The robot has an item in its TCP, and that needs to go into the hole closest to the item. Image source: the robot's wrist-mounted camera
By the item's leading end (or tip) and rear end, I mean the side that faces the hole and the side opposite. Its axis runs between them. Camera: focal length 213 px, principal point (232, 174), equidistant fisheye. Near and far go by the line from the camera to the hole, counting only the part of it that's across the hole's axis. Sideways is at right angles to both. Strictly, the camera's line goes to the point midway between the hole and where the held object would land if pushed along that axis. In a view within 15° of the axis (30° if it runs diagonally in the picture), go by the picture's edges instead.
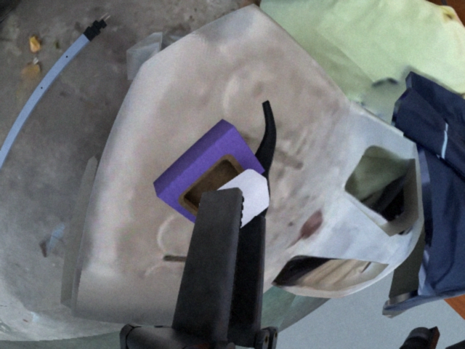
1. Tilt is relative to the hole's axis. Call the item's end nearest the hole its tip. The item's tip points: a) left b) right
a

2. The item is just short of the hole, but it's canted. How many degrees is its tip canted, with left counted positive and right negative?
+6.8°

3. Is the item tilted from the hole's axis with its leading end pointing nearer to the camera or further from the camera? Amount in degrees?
6.8° nearer

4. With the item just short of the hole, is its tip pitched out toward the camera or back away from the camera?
Out toward the camera
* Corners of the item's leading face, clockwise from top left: (195, 202), (250, 165), (256, 192), (209, 227)

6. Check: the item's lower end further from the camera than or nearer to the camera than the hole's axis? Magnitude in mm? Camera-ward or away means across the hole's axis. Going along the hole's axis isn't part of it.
3.4 mm nearer

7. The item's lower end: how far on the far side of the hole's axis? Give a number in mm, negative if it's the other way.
-3.4
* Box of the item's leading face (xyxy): [195, 165, 256, 227]
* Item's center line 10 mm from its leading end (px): (239, 206)
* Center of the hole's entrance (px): (214, 189)

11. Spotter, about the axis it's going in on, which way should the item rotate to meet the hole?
Counterclockwise

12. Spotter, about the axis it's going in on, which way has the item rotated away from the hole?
Clockwise

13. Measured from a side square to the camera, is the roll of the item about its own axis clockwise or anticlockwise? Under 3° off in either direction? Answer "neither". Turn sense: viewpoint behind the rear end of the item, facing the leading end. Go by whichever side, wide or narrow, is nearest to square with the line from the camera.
Clockwise
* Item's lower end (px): (229, 197)
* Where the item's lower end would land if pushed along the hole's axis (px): (217, 182)
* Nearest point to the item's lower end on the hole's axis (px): (226, 204)
